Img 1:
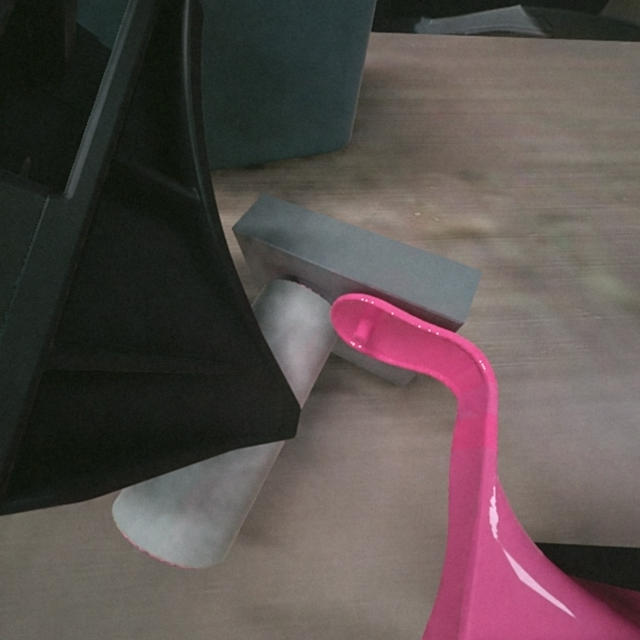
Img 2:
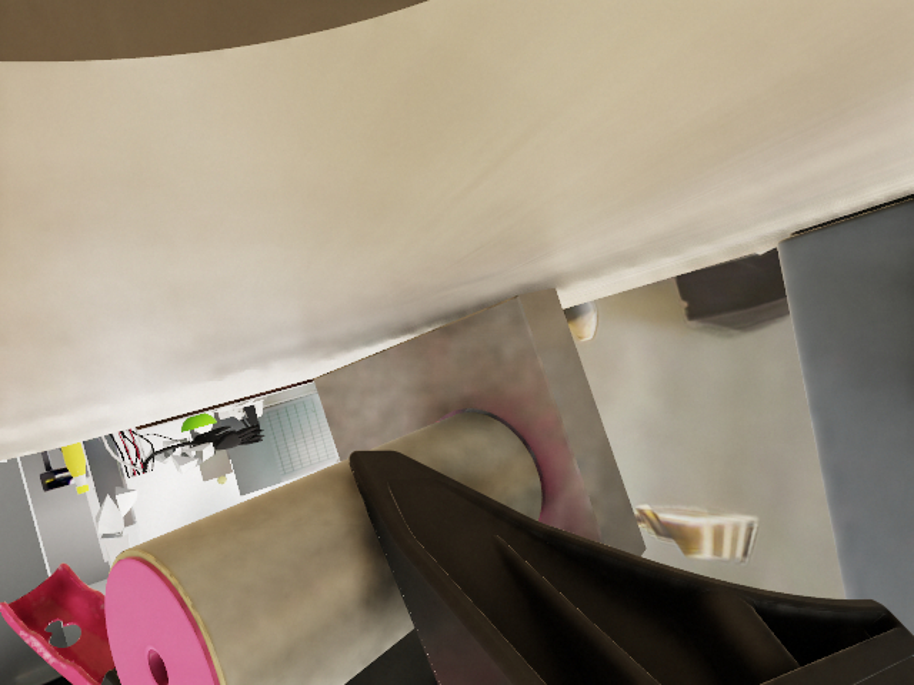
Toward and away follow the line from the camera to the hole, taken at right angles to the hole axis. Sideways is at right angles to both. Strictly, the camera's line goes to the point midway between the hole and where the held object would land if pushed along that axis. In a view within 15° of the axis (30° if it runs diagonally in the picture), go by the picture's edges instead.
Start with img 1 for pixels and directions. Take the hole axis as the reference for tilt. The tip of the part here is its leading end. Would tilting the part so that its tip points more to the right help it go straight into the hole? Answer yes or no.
yes
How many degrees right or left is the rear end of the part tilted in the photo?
2° right.
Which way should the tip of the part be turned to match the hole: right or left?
Right
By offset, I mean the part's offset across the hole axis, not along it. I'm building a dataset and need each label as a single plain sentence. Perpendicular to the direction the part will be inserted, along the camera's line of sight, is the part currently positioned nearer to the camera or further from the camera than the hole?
It is positioned further from the camera.
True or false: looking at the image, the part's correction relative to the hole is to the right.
True
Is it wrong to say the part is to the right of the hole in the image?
Yes
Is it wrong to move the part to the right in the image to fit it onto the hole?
No
